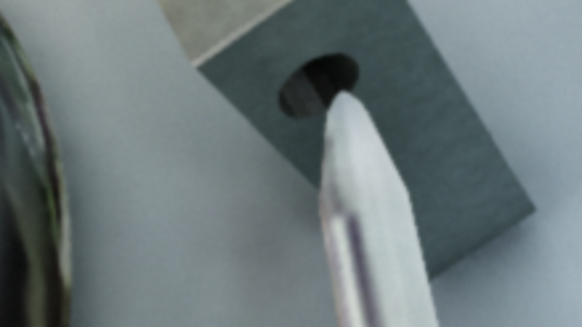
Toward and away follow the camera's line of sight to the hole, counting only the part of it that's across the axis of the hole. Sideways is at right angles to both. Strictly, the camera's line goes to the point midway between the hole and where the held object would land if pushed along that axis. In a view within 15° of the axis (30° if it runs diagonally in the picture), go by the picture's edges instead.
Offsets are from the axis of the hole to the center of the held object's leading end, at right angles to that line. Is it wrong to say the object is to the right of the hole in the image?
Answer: No

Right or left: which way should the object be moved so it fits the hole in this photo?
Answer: left

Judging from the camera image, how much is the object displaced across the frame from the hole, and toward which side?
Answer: 1.6 mm toward the right

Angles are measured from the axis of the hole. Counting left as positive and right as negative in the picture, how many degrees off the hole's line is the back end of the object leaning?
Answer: 16°

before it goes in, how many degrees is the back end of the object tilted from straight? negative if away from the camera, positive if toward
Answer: +9°

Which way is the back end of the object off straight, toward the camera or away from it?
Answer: Toward the camera, by 9°.

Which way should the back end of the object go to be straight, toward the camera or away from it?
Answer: Away from the camera, by 9°.
